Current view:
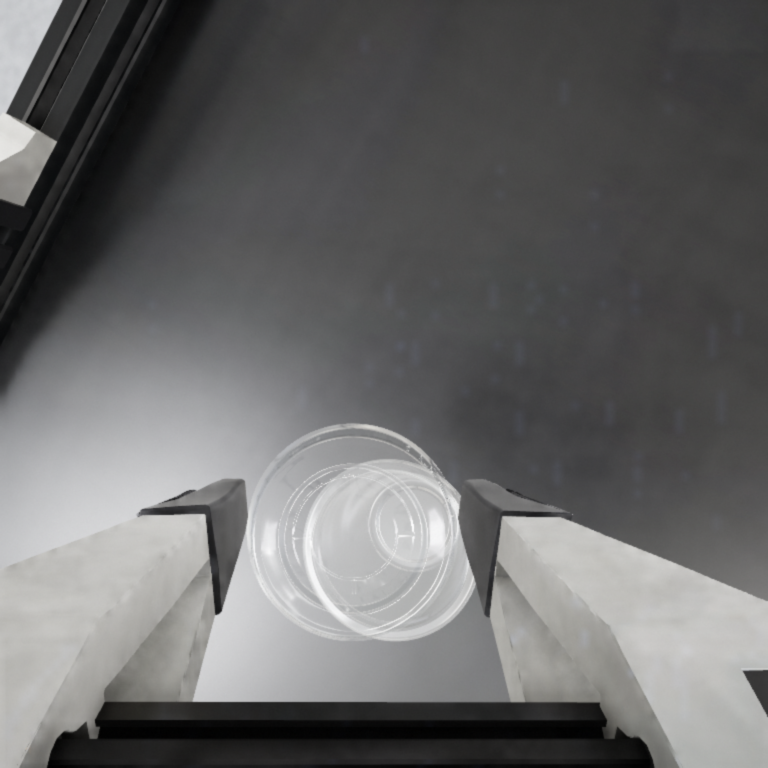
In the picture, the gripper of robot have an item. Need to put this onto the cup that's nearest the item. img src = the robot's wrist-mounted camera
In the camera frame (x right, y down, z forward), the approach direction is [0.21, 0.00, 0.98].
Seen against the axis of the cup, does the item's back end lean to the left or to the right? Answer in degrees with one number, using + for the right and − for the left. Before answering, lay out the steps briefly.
Leading end at [353, 531]
10 mm back along its center line: [352, 539]
If it were straight, that would be at [341, 540]
The difference has a component of 11.4 px to the right
At about 4.61 px/mm, that's 11.4 / 4.61 = 2.5 mm
Its back end leans asin(2.5 / 10) = 14° that way, so its leading end points to the left
So: 14

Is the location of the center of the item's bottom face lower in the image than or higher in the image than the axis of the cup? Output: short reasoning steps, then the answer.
Leading end at [353, 531], cup at [388, 551]
Gap along the axis ≈ 14.4 mm
Pushed straight on, it lands at [368, 519]
Its miss has a component of 30.2 px toward the top of the picture
Scale that way ≈ 4.14 px/mm
Offset = 30.2 / 4.14 = 7.3 mm
So: higher

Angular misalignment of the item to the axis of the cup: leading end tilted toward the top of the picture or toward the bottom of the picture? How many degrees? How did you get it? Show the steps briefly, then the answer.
Leading end at [353, 531]
10 mm back along its center line: [352, 539]
If it were straight, that would be at [341, 540]
The difference has a component of 1.1 px toward the top of the picture
At about 4.76 px/mm, that's 1.1 / 4.76 = 0.2 mm
Its back end leans asin(0.2 / 10) = 1° that way, so its leading end points toward the bottom of the picture
So: 1° down

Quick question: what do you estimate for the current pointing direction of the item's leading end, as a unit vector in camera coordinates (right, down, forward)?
[-0.04, 0.02, 1.00]

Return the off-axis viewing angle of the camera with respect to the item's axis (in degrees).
10
